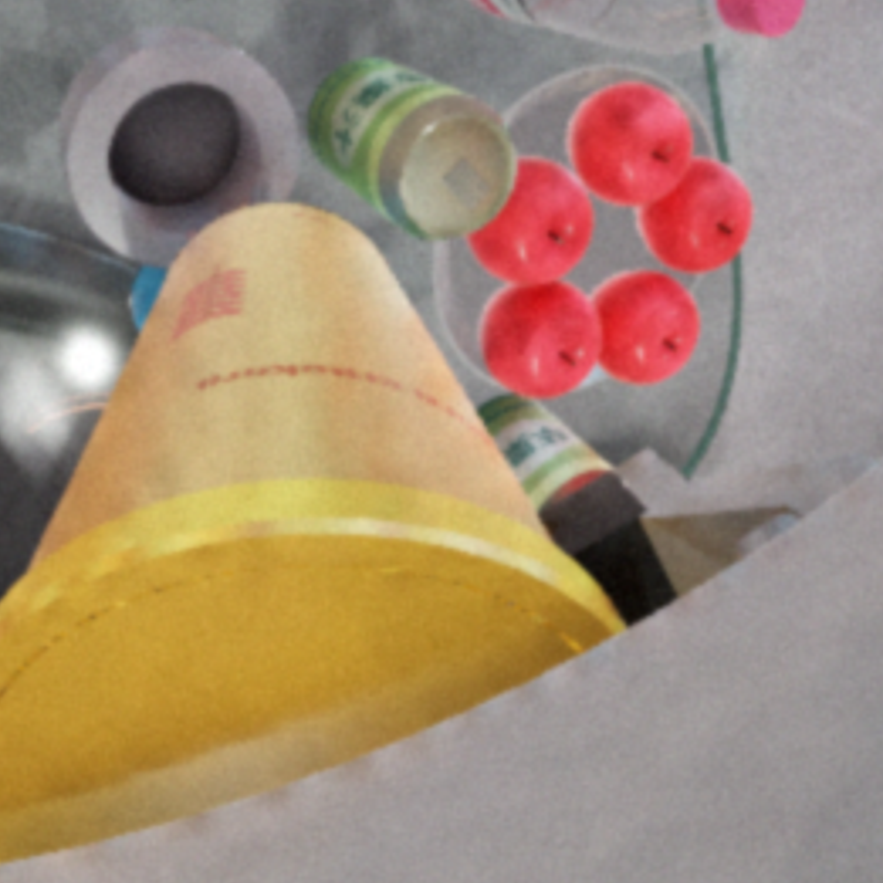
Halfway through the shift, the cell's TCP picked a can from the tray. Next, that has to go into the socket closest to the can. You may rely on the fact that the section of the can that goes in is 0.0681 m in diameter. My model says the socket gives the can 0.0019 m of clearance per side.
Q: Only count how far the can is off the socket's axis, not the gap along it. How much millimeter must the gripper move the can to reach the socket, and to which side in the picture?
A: 11.2 mm to the right

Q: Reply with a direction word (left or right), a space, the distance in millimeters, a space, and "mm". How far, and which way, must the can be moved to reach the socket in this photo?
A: right 11.2 mm

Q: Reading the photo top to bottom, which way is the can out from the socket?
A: Toward the top

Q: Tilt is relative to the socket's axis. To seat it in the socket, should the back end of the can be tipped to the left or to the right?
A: right

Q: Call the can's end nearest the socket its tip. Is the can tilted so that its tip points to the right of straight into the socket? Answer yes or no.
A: yes

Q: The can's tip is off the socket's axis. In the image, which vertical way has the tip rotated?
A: Down

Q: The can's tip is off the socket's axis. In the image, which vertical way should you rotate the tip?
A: Up
